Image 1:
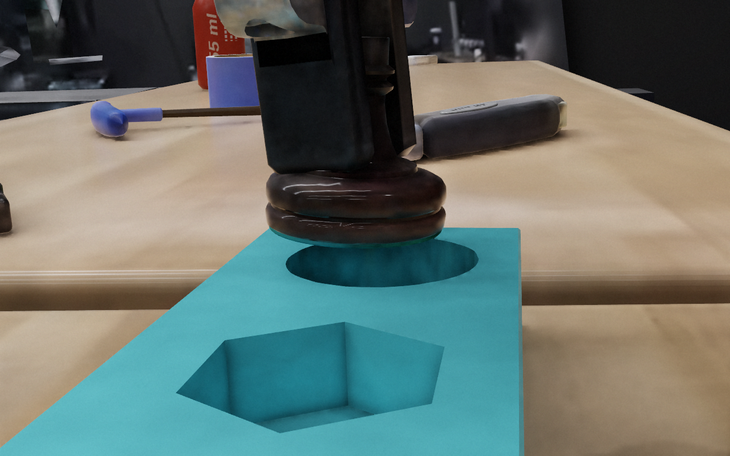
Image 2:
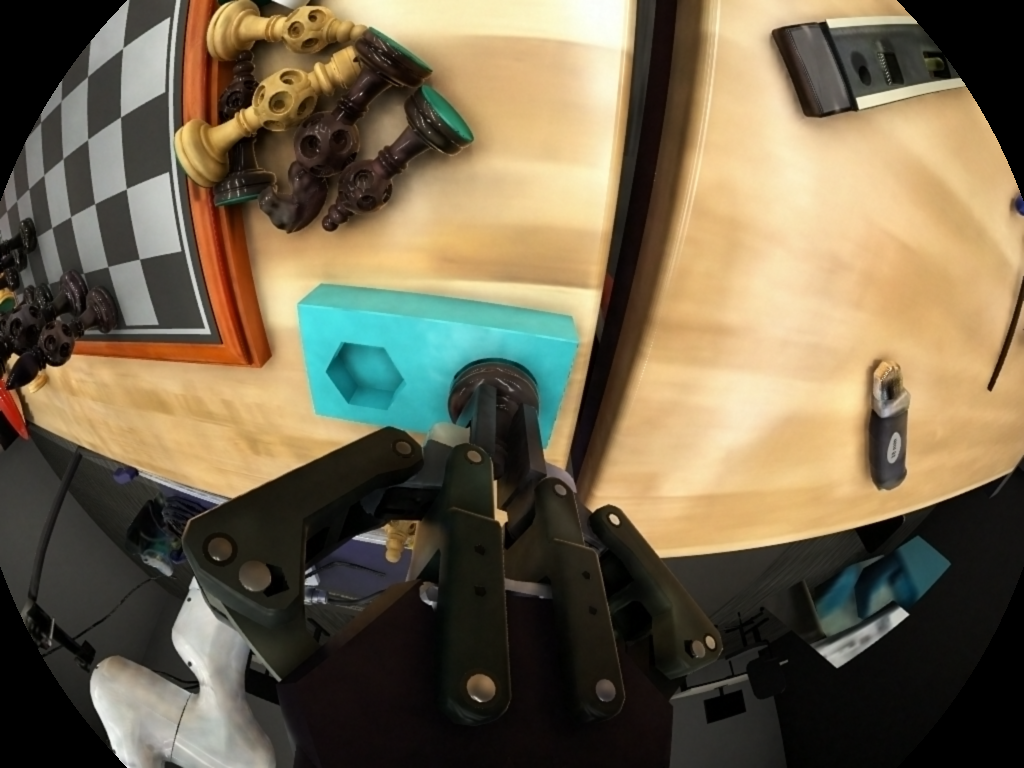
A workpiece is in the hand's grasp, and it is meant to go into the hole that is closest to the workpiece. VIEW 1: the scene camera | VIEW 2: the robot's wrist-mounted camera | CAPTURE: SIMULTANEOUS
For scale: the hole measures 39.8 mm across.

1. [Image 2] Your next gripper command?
Swing the workpiece's rear end 3.3° nearer to the camera, pivoting on its leading end. Move the workpiece 5.1 mm further from the camera. Then slide it straight in.
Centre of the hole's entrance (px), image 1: (381,258)
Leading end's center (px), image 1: (355,227)
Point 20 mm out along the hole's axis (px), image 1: (378,163)
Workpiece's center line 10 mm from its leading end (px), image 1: (356,179)
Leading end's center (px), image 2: (494,396)
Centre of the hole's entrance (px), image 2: (494,396)
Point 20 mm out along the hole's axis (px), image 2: (491,427)
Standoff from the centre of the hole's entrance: 6.8 mm
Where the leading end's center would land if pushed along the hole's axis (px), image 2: (495,387)
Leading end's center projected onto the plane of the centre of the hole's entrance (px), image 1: (356,259)

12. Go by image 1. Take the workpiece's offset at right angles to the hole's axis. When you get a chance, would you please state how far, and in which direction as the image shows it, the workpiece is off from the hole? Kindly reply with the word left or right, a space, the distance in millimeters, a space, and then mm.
left 5.1 mm
